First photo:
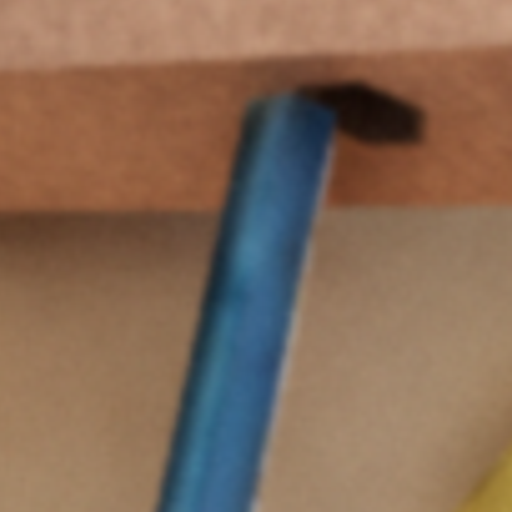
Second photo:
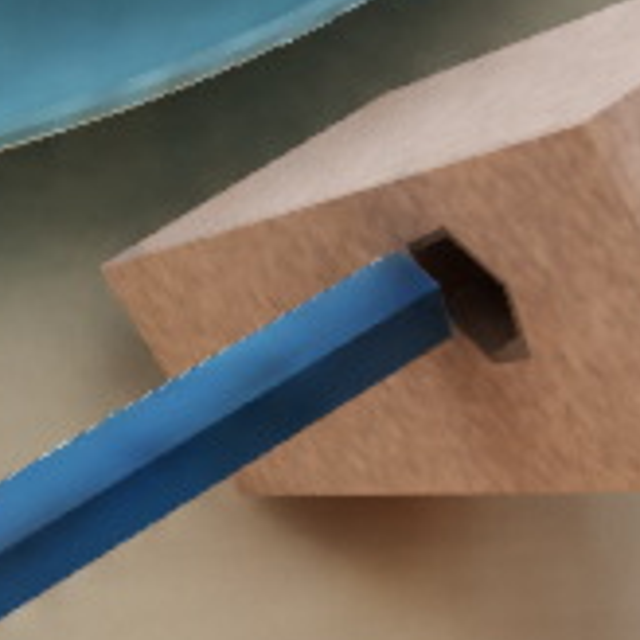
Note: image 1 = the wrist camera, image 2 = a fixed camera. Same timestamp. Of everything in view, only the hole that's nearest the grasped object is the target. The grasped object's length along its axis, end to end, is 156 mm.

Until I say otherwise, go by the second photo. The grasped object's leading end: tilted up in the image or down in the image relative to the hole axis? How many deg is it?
2° down
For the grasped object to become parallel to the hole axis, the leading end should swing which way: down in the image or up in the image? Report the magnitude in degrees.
2° up
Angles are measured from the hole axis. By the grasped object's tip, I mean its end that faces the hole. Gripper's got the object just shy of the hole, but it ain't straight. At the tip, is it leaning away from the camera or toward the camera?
Away
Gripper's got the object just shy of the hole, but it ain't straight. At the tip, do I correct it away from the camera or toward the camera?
Toward
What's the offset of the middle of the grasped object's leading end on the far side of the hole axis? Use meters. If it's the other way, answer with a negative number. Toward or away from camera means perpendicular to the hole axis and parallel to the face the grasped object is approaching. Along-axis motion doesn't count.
+0.0051
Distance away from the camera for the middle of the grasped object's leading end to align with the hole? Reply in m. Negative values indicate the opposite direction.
-0.0051
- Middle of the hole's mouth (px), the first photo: x=365, y=114
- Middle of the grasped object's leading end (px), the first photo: x=296, y=114
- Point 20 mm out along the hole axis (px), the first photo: x=306, y=359
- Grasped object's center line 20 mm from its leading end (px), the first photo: x=244, y=351
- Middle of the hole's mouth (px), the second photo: x=470, y=296
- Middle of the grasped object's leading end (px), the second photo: x=417, y=292
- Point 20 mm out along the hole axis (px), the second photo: x=205, y=474
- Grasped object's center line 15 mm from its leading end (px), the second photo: x=225, y=409
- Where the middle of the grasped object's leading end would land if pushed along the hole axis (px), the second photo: x=422, y=289
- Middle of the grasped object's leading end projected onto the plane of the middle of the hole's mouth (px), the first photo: x=297, y=109
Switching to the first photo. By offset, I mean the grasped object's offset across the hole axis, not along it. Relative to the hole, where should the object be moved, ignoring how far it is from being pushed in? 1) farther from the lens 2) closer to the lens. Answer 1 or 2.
2
